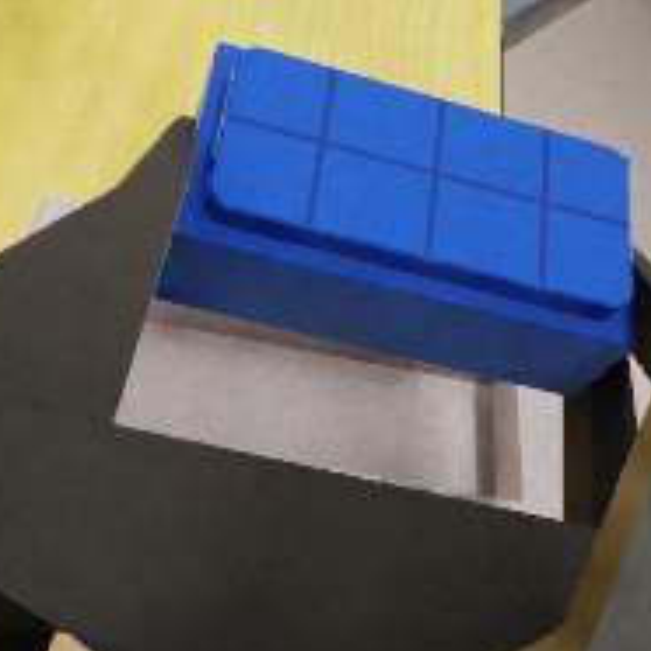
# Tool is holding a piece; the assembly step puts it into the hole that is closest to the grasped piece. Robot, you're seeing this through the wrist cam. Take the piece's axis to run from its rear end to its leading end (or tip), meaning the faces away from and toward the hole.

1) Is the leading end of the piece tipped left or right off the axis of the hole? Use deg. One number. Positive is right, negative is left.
-9

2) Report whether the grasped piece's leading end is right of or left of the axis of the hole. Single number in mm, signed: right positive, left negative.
1.9

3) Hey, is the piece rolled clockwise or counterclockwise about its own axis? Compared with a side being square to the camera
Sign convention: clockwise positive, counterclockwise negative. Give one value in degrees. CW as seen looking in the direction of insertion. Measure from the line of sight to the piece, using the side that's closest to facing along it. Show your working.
Across its leading end, its midline runs from [172, 201] to [574, 304]
Square to the camera, that would run from [206, 136] to [558, 374]
So it's rolled about 23° counterclockwise
Answer: -23

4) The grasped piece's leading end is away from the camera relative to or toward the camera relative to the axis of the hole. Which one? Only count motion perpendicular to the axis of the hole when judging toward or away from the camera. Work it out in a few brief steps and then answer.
Leading end at [381, 254], hole at [329, 379]
Gap along the axis ≈ 37.6 mm
Pushed straight in, it lands at [330, 410]
Its miss has a component of 28.5 px toward the camera
Scale that way ≈ 4.54 px/mm
Offset = 28.5 / 4.54 = 6.3 mm
Answer: Toward

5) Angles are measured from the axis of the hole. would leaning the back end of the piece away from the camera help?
yes

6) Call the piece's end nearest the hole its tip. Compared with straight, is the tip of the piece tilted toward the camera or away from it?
The tip is tilted 15° away from the camera.

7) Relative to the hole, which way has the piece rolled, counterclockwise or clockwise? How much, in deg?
Counterclockwise, 1°
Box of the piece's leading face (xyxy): [148, 114, 575, 399]
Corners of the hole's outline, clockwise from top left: [152, 267], [513, 337], [523, 503], [107, 429]
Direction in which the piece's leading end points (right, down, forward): [-0.32, 0.53, 0.78]
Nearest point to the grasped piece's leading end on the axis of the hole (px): [378, 224]
